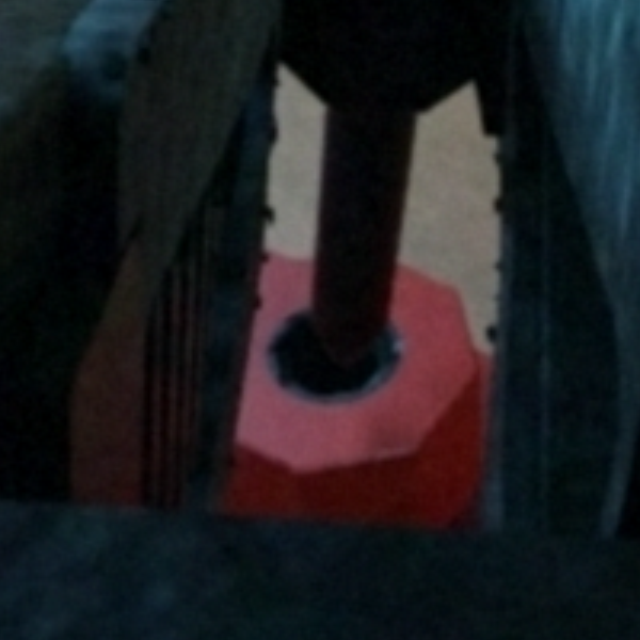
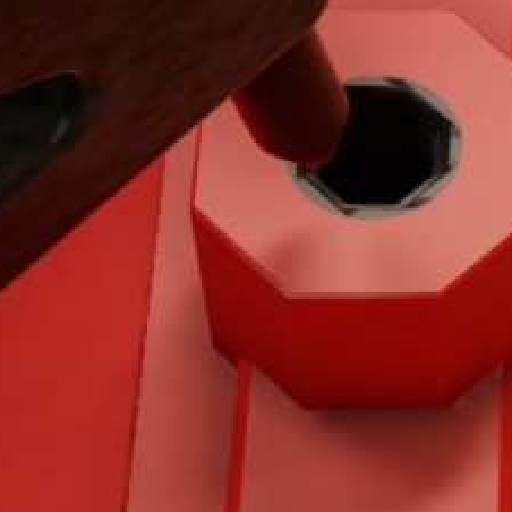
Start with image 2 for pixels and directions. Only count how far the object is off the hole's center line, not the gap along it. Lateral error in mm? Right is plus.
-3.5 mm
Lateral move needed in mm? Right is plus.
3.5 mm
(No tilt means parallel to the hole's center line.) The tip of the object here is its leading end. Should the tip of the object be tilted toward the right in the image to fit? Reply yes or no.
no
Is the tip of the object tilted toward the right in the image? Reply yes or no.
yes
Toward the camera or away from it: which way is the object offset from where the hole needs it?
Toward
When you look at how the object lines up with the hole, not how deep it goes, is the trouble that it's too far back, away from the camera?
No
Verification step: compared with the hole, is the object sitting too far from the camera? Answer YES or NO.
NO
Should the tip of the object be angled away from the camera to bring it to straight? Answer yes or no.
no
